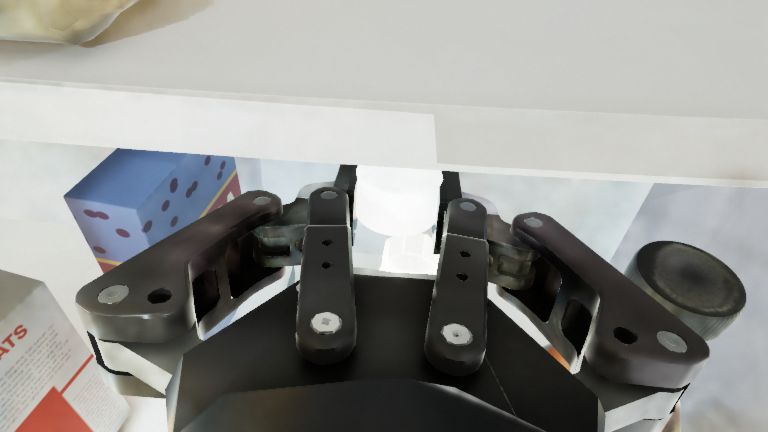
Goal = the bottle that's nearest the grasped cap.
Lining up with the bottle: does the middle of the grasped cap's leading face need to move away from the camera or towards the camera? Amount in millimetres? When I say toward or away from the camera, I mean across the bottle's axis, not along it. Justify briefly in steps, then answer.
Lower end at (395, 210), bottle at (412, 252)
Gap along the axis ≈ 23.7 mm
Pushed straight on, it lands at (391, 255)
Its miss has a component of 5.6 px towards the camera
Scale that way ≈ 1.81 px/mm
Offset = 5.6 / 1.81 = 3.1 mm
=> 3.1 mm away
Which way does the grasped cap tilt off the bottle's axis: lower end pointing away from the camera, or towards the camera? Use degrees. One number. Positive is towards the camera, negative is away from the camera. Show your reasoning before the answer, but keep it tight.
If it were straight, the grasped cap would be seen about 49° from end-on
It's seen about 55° from end-on
Its top leans 55 - 49 = 6° away from the camera, so its lower end points towards the camera
=> +6
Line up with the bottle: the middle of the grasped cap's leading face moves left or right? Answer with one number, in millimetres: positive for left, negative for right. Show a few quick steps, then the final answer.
Lower end at (395, 210), bottle at (412, 252)
Gap along the axis ≈ 23.7 mm
Pushed straight on, it lands at (391, 255)
Its miss has a component of 21.0 px left
Scale that way ≈ 2.5 px/mm
Offset = 21.0 / 2.5 = 8.4 mm
=> -8.4
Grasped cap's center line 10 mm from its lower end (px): (398, 187)
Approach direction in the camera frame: [-0.06, 0.74, 0.67]
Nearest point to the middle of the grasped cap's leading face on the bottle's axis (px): (419, 207)
